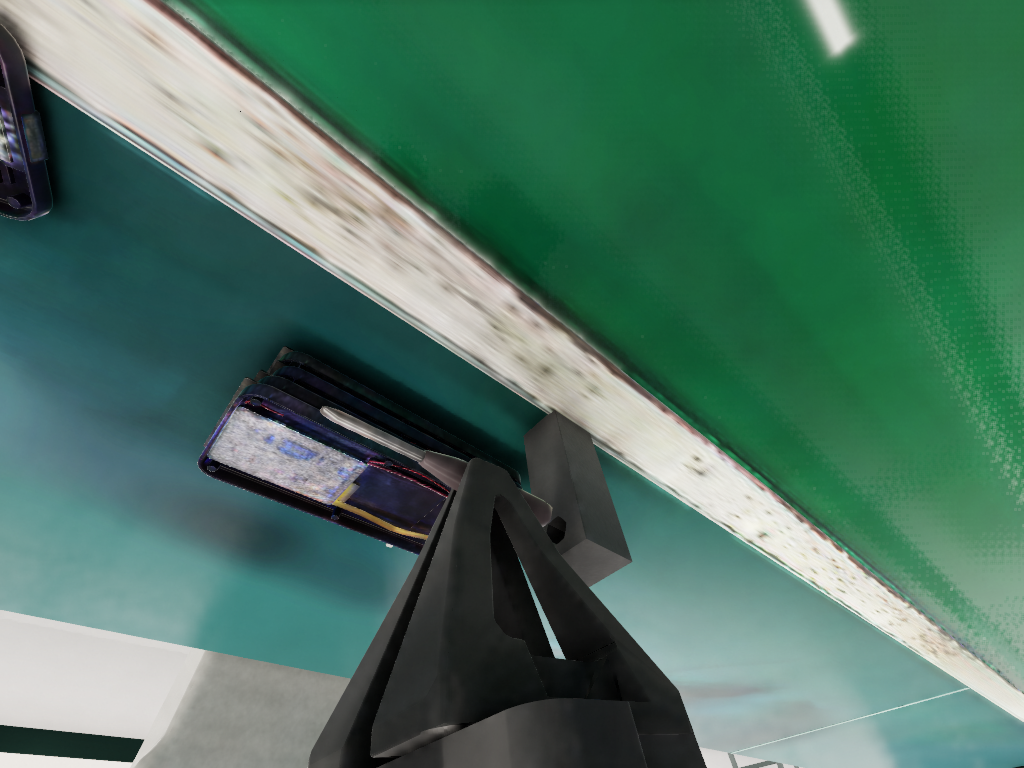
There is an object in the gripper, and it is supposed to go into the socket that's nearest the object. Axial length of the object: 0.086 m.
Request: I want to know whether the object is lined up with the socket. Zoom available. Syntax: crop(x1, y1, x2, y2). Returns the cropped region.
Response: crop(490, 470, 610, 590)
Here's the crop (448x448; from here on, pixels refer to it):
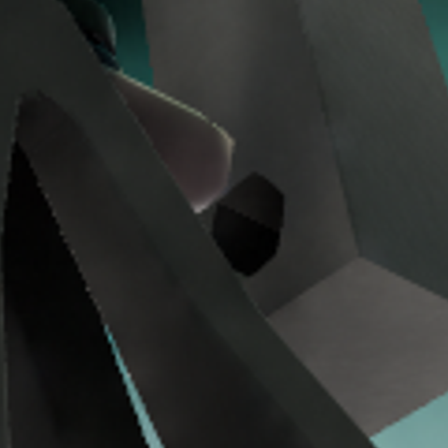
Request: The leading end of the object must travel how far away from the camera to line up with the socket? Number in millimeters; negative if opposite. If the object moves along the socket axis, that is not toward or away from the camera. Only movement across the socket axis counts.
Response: 6
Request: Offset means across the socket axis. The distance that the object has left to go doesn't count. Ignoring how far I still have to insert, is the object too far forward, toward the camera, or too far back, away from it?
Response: It's too far forward.
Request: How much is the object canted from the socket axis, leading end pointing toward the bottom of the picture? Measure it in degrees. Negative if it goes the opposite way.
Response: -0.7
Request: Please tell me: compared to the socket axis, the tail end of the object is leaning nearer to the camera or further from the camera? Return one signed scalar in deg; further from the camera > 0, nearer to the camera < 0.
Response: 0.7
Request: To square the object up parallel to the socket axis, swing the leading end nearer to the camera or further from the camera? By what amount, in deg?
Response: 0.7° further
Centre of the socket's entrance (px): (246, 227)
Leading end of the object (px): (208, 172)
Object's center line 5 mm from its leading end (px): (171, 154)
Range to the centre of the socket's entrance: 17.0 cm
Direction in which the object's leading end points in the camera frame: [0.76, 0.49, 0.43]
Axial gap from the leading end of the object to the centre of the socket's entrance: 12 mm
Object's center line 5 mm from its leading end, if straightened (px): (172, 153)
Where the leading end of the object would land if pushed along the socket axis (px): (296, 215)
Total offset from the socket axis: 7 mm
